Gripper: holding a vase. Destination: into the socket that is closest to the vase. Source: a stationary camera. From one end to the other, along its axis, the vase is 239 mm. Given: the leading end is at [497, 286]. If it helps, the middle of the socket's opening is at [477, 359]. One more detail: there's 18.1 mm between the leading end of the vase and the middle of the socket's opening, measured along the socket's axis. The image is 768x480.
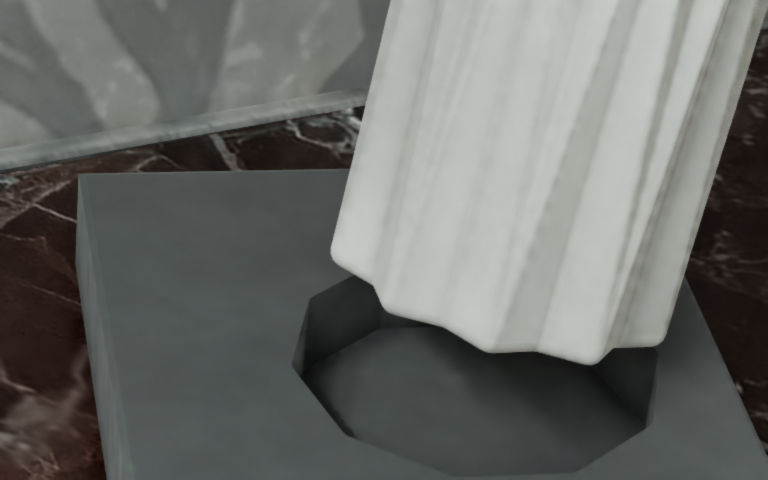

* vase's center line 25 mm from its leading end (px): [524, 189]
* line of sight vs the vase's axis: 67°
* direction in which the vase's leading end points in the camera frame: [-0.23, 0.90, 0.38]
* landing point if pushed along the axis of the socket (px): [488, 347]

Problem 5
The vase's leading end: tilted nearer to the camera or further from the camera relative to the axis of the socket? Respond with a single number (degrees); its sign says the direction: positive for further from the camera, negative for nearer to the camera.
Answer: -12

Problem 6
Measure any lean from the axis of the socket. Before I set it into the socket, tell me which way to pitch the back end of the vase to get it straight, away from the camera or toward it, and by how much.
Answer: Toward the camera by 12°

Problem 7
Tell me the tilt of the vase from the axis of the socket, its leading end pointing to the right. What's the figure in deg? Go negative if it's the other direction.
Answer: -7

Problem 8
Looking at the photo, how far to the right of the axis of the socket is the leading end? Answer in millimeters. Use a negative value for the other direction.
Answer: +2.2

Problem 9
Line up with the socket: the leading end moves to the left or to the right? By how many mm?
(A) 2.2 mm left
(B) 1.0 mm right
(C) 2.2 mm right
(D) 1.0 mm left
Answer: A

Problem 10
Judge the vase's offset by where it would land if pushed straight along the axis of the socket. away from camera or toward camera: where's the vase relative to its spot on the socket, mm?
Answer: away from camera, 5.2 mm
